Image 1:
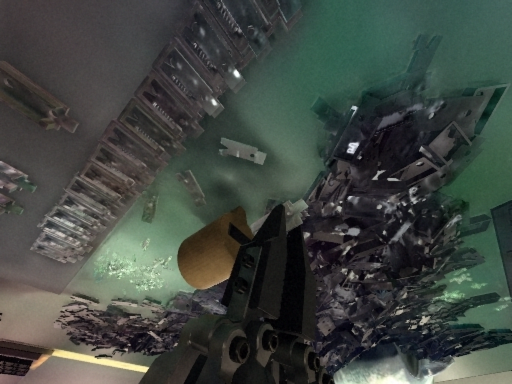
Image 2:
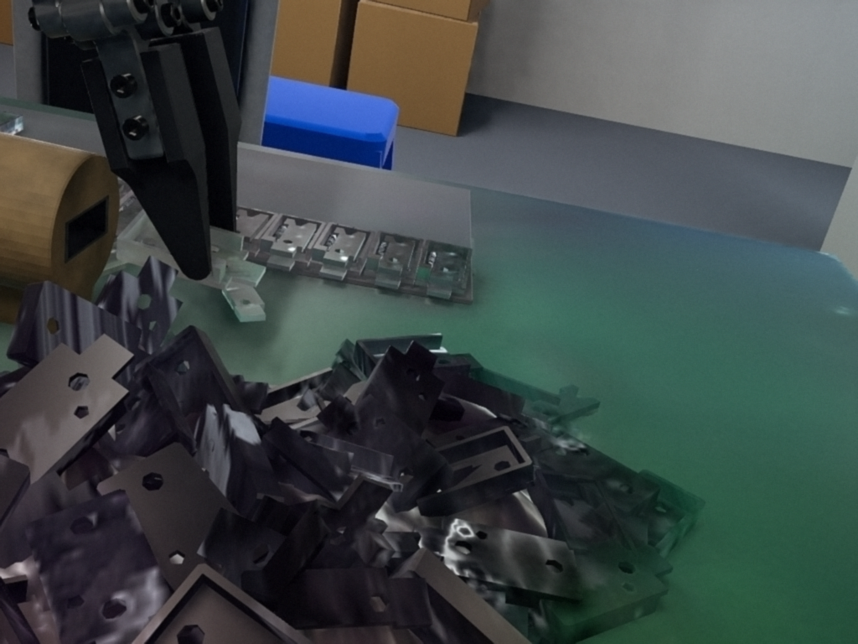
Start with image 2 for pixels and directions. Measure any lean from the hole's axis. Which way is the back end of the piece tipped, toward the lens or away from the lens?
Away from the lens

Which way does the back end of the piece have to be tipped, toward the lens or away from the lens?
Toward the lens

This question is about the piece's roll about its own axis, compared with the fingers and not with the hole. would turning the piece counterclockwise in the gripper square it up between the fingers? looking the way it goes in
no

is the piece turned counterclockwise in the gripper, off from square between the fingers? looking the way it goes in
yes

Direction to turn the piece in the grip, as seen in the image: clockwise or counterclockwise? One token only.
clockwise

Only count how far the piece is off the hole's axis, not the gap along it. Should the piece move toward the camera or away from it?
away

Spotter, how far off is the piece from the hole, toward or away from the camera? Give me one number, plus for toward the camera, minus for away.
+4 mm

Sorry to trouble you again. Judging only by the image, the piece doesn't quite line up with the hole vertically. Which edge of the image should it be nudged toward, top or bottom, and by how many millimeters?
Bottom, 2 mm

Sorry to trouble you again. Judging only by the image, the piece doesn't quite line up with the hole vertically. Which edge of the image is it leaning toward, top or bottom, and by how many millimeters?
Top, 2 mm

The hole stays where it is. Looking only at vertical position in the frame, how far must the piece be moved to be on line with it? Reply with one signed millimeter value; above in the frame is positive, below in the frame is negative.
-2 mm

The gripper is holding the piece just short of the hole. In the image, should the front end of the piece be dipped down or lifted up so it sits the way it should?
down

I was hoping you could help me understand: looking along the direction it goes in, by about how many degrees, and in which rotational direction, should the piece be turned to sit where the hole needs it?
10° clockwise
